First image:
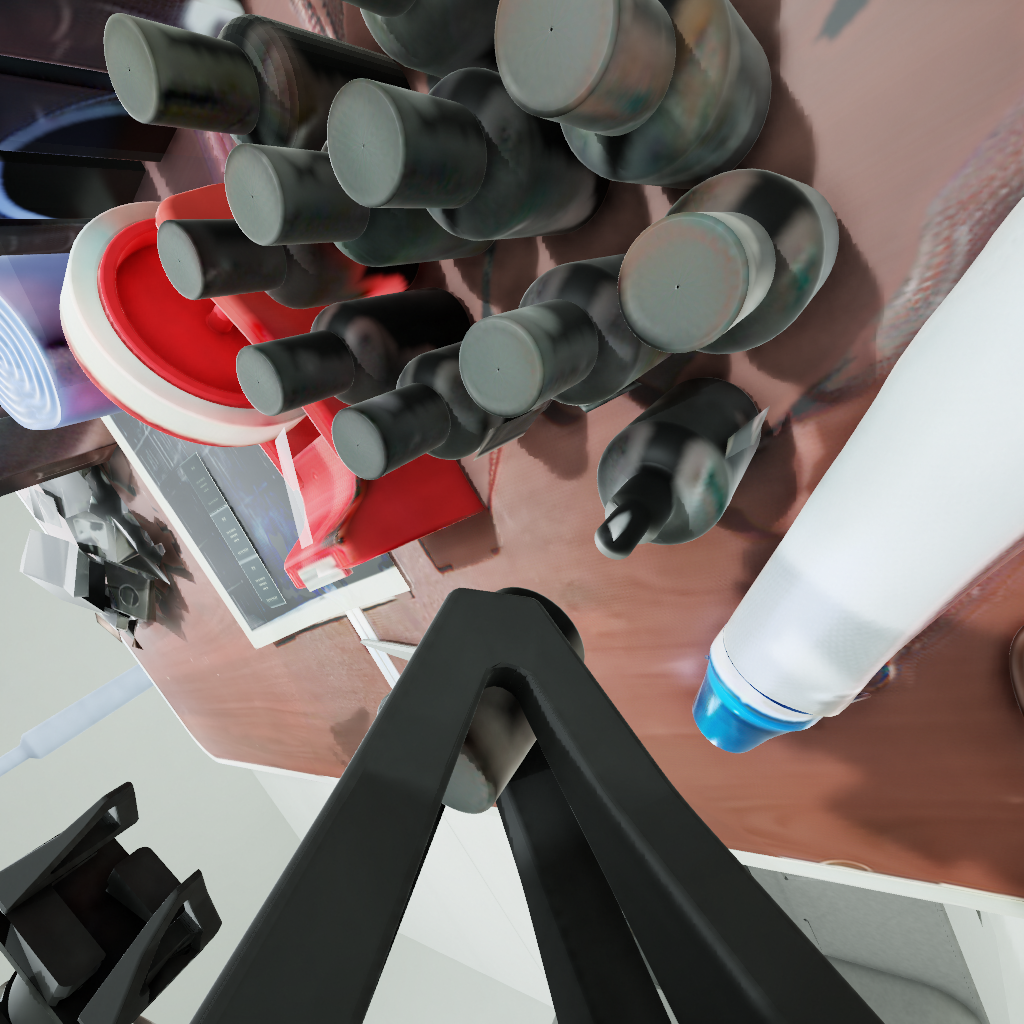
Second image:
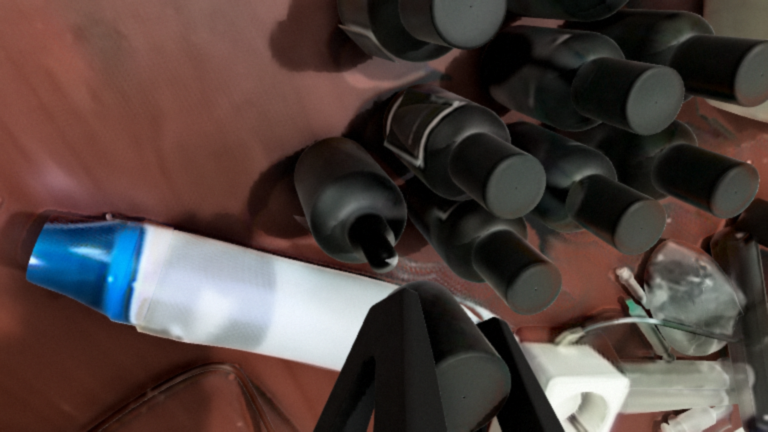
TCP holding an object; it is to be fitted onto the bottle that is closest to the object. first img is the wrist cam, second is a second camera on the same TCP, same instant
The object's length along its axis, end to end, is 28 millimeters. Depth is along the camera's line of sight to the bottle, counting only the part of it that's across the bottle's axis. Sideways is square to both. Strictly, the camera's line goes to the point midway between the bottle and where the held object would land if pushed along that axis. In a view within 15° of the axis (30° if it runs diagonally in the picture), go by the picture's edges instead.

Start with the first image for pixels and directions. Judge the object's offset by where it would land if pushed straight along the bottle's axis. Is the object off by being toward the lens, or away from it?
Away from the lens, 2.3 mm.
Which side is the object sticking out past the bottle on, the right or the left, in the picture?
left
